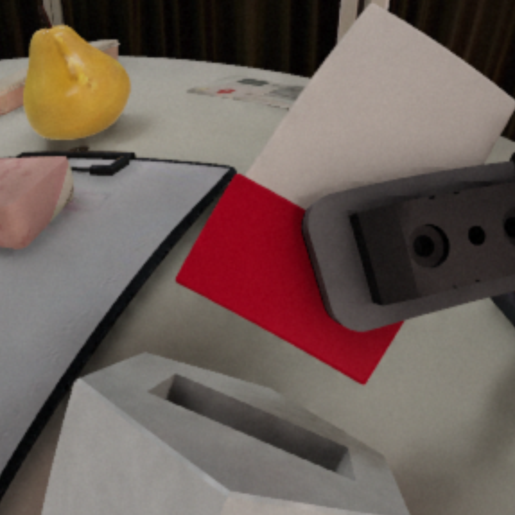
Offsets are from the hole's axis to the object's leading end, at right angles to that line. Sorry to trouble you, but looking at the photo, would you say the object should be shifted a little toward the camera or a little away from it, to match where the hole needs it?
toward

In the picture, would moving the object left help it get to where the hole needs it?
No

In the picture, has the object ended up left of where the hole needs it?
Yes

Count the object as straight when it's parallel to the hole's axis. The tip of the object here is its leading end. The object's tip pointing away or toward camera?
toward

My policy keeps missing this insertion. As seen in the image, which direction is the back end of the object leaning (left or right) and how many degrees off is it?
Right, 6 degrees
